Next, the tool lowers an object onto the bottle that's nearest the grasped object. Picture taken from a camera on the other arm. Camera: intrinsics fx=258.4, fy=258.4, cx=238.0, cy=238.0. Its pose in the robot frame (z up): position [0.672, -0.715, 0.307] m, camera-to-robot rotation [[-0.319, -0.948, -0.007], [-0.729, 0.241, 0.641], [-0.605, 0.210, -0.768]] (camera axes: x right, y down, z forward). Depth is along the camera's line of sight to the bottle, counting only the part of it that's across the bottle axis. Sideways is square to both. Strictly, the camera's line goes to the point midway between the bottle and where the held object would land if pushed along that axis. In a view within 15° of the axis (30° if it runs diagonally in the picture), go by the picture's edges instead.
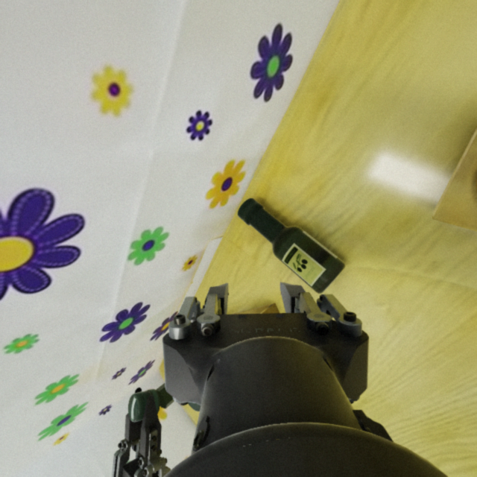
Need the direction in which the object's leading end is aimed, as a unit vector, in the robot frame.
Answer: [-0.42, 0.00, -0.91]

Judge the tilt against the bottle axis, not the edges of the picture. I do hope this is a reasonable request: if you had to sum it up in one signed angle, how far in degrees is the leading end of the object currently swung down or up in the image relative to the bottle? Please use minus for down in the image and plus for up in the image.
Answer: -22°

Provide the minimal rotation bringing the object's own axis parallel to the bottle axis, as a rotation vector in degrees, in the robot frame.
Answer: [0, -25, 0]

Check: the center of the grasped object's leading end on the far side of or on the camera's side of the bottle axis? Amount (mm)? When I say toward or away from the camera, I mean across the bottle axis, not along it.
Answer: Hard to tell from this view: probably between 0.0 mm and 13.0 mm to the far side. I'd look again from closer, or from another side.
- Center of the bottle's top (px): (160, 399)
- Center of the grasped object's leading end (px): (154, 402)
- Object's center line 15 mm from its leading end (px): (143, 405)
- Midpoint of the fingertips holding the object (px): (144, 391)
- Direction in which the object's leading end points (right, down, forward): [0.68, 0.21, 0.70]
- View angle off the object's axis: 60°
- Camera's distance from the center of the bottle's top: 41.4 cm
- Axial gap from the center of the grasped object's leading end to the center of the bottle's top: 6.6 mm
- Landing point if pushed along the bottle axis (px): (158, 398)
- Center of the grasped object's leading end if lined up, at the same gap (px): (156, 402)
